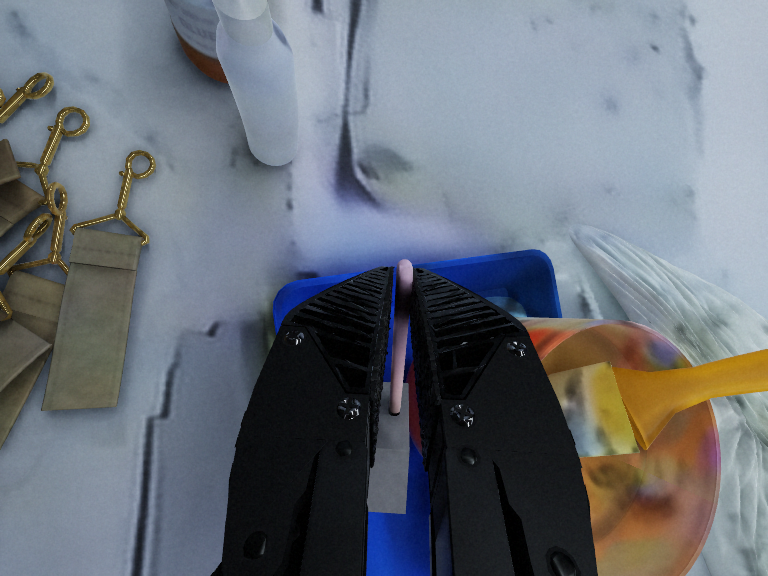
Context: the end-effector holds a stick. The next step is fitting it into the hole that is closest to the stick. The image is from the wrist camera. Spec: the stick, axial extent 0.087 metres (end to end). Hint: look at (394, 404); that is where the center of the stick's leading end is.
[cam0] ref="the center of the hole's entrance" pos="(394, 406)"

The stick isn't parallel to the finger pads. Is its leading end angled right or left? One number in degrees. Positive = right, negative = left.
0

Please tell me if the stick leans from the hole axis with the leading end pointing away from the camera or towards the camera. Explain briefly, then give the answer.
If it were straight, the stick would be seen about 43° from end-on
It's seen about 31° from end-on
Its back end leans 43 - 31 = 12° towards the camera, so its leading end points away from the camera
Answer: away

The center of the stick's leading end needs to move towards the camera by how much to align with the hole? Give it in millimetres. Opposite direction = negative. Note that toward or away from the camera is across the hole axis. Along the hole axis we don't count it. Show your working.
Leading end at (394, 404), hole at (394, 406)
Gap along the axis ≈ 3.1 mm
Pushed straight in, it lands at (394, 408)
Its miss has a component of 2.5 px towards the camera
Scale that way ≈ 1.51 px/mm
Offset = 2.5 / 1.51 = 1.7 mm
Answer: -1.7

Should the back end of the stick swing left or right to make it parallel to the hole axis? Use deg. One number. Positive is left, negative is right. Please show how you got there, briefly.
Leading end at (394, 404)
50 mm back along its center line: (399, 338)
If it were straight, that would be at (397, 323)
The difference has a component of 2.9 px right
At about 2.32 px/mm, that's 2.9 / 2.32 = 1.2 mm
Its back end leans asin(1.2 / 50) = 1° that way, so its leading end points left
Answer: +1
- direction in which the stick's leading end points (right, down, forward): [-0.02, 0.78, 0.63]
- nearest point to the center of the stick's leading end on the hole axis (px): (394, 401)
